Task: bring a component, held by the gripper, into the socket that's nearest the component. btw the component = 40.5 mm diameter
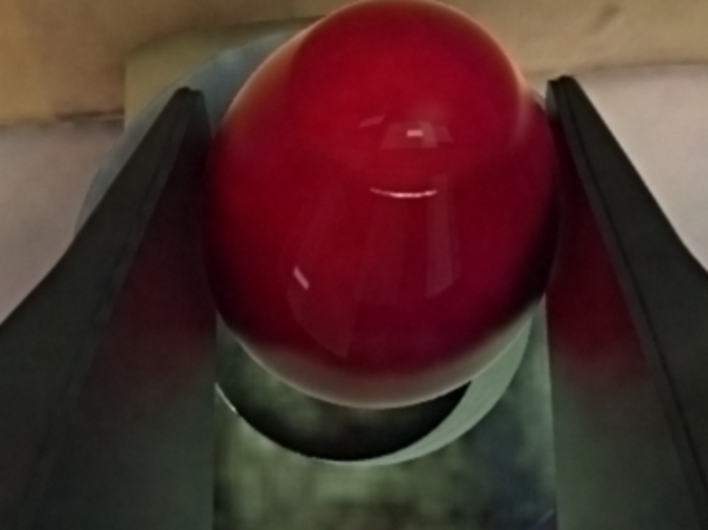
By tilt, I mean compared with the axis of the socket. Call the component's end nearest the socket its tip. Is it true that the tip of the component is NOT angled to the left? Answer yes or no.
yes
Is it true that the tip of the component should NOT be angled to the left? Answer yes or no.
no
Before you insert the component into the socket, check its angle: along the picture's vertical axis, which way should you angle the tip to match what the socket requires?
Up
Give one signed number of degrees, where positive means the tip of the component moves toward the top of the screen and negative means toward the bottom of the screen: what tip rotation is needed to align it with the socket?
6
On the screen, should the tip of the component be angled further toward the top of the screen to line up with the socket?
Yes
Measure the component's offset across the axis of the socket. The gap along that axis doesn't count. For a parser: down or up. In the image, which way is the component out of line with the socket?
up
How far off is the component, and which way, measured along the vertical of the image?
4.3 mm toward the top
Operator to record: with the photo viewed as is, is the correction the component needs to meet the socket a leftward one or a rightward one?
Leftward
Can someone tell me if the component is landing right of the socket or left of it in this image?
It's landing right of it.
